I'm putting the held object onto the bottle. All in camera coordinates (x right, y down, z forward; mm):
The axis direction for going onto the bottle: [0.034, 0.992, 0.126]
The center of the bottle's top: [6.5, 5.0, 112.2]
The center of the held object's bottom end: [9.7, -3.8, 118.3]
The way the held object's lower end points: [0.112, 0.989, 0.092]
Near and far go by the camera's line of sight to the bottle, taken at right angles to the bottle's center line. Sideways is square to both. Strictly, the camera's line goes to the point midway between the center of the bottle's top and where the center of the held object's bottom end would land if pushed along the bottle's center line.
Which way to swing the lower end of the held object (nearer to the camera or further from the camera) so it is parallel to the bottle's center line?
further
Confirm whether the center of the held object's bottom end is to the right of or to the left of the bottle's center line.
right
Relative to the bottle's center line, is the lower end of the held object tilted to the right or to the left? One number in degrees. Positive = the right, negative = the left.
5
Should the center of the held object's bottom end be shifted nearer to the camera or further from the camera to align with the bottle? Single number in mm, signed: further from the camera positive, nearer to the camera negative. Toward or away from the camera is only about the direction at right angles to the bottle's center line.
-7
